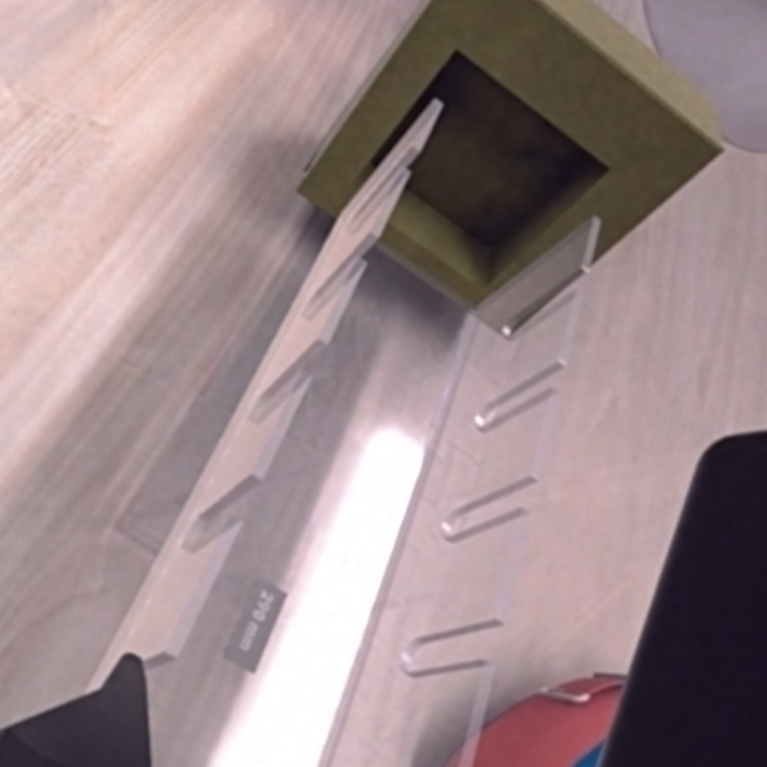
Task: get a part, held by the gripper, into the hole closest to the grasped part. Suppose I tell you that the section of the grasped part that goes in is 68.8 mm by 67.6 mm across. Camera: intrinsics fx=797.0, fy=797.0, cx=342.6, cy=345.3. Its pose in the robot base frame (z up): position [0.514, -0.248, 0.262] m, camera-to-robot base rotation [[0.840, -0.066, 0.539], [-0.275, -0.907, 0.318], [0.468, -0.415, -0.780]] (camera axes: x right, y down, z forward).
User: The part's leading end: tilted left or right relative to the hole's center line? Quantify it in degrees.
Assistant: Right, 5°

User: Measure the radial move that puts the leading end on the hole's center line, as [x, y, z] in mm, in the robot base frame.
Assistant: [-0.1, 0.8, 2.7]

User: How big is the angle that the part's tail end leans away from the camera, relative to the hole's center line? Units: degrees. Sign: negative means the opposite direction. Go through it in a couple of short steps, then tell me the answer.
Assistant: Leading end at (459, 218)
50 mm back along its center line: (419, 319)
If it were straight, that would be at (438, 300)
The difference has a component of 25.7 px away from the camera
At about 2.54 px/mm, that's 25.7 / 2.54 = 10.1 mm
Its tail end leans asin(10.1 / 50) = 12° that way, so its leading end points toward the camera
Answer: 12

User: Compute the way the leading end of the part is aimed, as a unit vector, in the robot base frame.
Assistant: [0.65, 0.76, 0.01]

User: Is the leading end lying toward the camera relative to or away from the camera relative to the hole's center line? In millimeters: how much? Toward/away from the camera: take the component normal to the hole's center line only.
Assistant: Away, 2.7 mm

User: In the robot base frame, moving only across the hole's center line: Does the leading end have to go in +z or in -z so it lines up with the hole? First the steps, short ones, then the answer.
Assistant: Move right ≈ 0.7 mm, along [0.74, -0.52, 0.43]
Move away from the camera ≈ -2.7 mm, along [0.21, -0.43, -0.88]
z: 0.7 × 0.43 + -2.7 × -0.88 = 2.7 mm
Answer: +z

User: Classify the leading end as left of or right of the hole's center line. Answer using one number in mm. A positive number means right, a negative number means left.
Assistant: -0.7

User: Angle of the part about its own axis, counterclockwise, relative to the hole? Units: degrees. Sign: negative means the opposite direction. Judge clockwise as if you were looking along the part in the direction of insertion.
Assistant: 1
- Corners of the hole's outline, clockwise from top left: (456, 48), (610, 168), (483, 289), (345, 191)
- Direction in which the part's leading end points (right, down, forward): [0.34, -0.74, 0.58]
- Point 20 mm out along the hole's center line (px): (464, 207)
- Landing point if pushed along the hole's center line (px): (467, 187)
